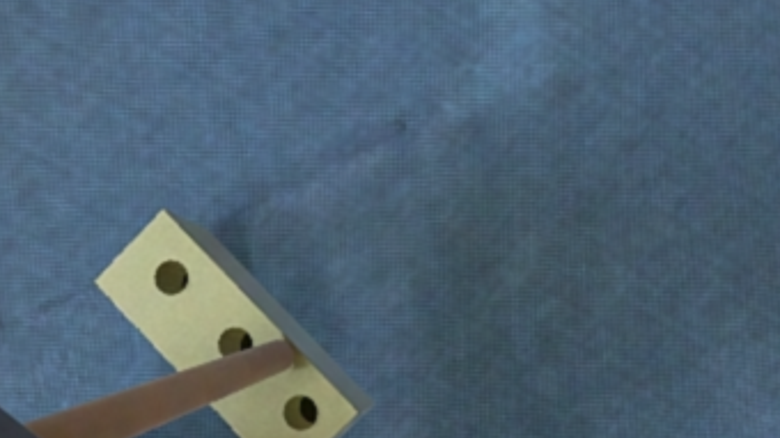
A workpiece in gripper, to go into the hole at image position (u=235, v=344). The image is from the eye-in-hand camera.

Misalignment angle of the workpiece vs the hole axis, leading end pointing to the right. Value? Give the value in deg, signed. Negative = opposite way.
6
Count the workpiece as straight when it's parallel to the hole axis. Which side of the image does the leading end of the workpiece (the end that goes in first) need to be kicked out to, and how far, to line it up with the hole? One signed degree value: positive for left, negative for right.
6°
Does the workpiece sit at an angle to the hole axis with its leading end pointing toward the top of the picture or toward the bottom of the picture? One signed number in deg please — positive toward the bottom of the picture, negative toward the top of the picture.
-6
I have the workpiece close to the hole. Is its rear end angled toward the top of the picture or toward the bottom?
Bottom
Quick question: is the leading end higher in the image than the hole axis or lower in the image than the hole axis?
Lower
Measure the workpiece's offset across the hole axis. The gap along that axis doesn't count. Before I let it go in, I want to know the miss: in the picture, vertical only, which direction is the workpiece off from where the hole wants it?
Down
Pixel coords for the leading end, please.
(278, 355)
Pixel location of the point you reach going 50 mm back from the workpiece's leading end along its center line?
(191, 389)
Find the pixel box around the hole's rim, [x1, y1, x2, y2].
[218, 327, 252, 362]
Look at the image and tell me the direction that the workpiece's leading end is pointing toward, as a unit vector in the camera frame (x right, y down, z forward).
[0.28, -0.16, 0.95]
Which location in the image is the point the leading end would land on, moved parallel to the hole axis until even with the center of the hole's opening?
(280, 355)
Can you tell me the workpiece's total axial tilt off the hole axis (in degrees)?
9°
